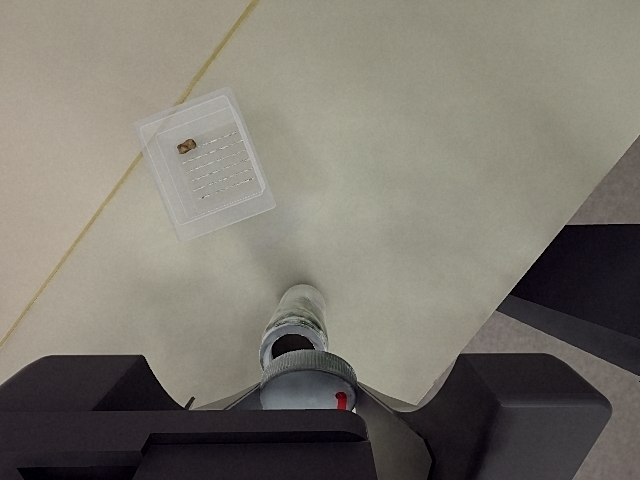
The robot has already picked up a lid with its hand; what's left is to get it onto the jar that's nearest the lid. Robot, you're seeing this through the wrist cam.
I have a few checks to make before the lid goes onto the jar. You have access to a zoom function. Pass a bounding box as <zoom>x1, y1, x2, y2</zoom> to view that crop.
<zoom>200, 290, 370, 460</zoom>
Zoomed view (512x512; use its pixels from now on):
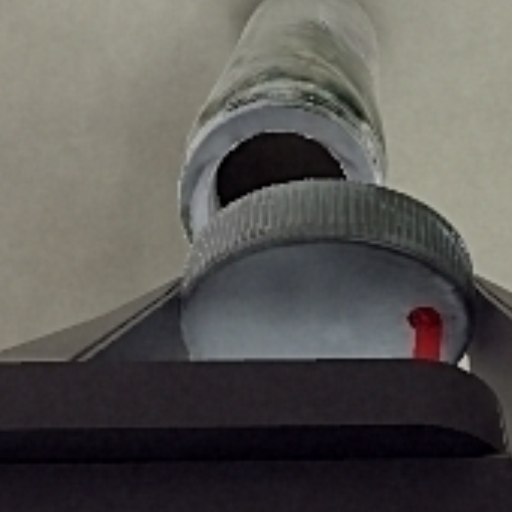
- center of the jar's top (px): [279, 203]
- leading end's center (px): [329, 273]
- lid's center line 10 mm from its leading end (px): [327, 328]
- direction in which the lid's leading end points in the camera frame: [0.00, -0.46, 0.89]
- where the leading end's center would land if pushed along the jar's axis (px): [334, 197]
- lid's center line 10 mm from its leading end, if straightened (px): [327, 308]
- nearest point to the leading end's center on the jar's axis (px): [264, 280]

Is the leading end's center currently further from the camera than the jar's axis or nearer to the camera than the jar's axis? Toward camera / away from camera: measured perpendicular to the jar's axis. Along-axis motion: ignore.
nearer

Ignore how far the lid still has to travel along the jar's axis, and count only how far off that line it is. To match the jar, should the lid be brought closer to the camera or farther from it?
Farther

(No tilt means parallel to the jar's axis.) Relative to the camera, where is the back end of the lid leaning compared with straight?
Away from the camera

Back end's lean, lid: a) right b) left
a

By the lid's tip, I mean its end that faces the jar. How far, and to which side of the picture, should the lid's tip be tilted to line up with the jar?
3° to the right
